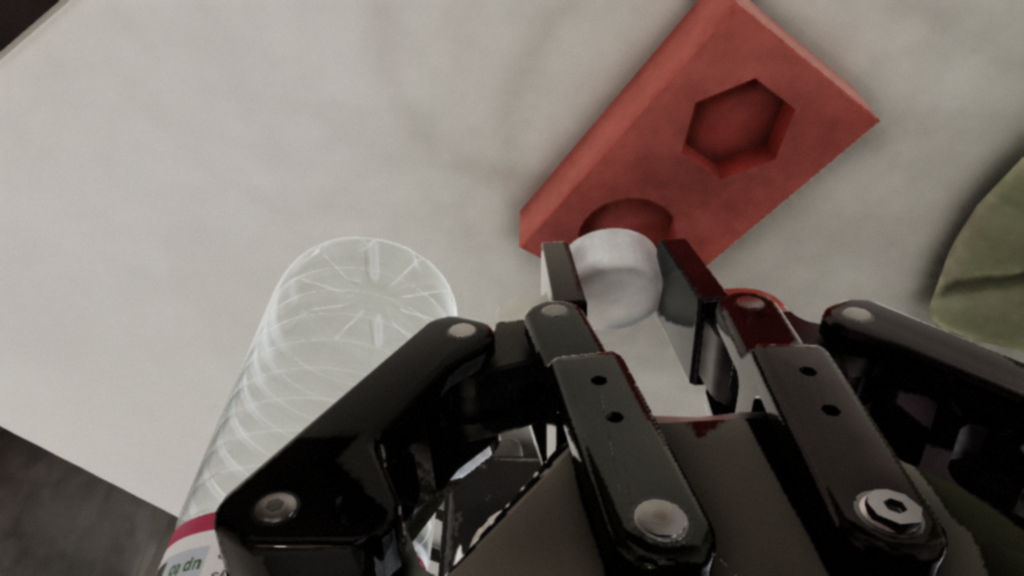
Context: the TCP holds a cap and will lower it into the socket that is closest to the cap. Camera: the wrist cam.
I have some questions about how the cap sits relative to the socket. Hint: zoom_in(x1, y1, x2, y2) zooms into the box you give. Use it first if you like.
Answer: zoom_in(500, 110, 740, 350)
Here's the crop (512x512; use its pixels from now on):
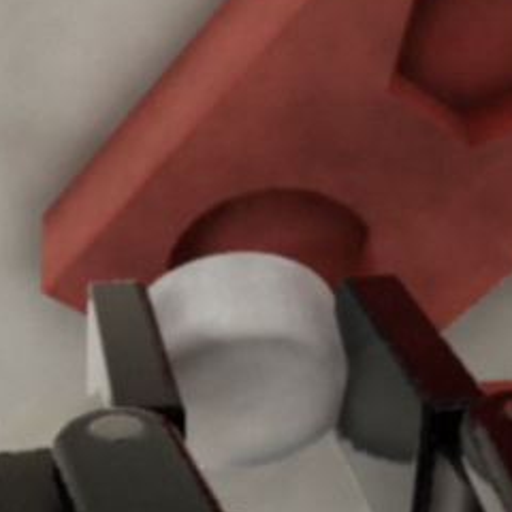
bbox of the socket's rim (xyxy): [165, 188, 377, 350]
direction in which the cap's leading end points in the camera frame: [-0.01, -0.74, 0.67]
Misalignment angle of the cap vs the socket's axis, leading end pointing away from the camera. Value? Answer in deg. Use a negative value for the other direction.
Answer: -4.2
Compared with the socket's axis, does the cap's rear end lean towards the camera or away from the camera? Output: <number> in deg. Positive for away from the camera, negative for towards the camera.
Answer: 4.2
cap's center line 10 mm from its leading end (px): [239, 388]
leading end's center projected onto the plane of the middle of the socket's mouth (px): [221, 256]
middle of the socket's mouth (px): [270, 273]
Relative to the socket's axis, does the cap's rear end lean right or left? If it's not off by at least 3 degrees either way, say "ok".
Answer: ok
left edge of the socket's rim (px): [166, 289]
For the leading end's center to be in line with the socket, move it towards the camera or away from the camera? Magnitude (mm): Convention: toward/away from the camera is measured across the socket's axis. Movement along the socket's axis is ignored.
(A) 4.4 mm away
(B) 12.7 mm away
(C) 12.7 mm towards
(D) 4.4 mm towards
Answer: A
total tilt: 4.3 degrees
